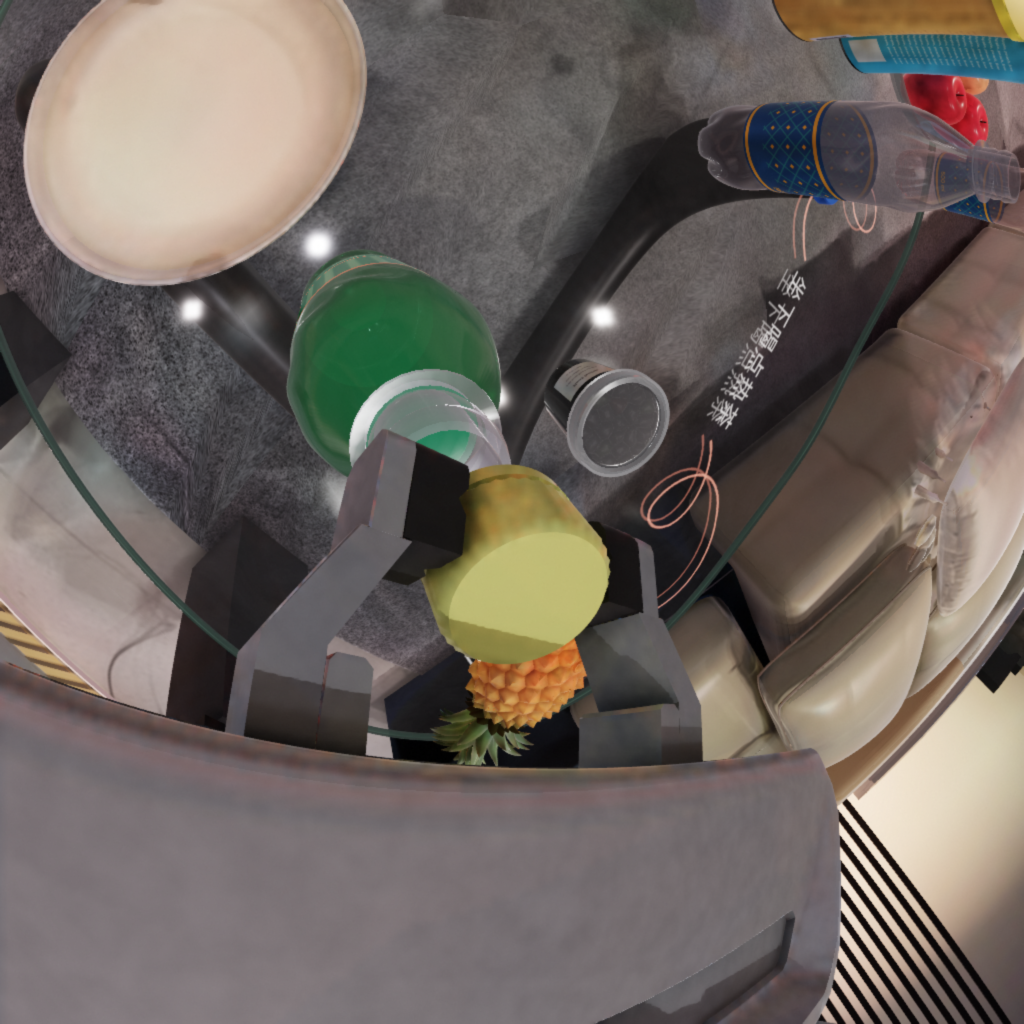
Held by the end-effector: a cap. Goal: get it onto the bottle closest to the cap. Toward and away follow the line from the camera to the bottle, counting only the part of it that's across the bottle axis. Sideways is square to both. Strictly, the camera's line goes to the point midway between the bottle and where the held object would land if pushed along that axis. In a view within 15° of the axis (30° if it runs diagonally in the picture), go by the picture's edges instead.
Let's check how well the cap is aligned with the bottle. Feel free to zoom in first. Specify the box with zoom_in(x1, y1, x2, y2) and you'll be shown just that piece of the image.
zoom_in(360, 350, 720, 710)
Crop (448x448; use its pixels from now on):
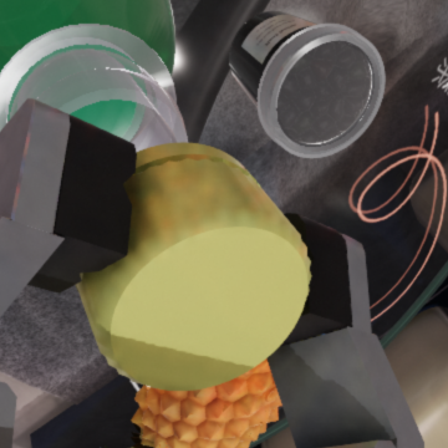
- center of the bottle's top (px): (108, 168)
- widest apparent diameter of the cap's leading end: 204 px
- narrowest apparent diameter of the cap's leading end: 161 px
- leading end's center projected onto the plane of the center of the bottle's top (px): (157, 218)
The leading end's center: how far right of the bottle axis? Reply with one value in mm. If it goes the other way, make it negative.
2.9
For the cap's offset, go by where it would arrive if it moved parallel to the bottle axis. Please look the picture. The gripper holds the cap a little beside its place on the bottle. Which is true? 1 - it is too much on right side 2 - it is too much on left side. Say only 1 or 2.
1
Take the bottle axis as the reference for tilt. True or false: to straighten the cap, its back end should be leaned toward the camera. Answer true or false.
false
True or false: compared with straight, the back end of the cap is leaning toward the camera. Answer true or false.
true
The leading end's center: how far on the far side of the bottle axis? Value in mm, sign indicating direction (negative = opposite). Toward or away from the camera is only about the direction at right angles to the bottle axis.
12.6
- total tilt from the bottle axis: 2 degrees
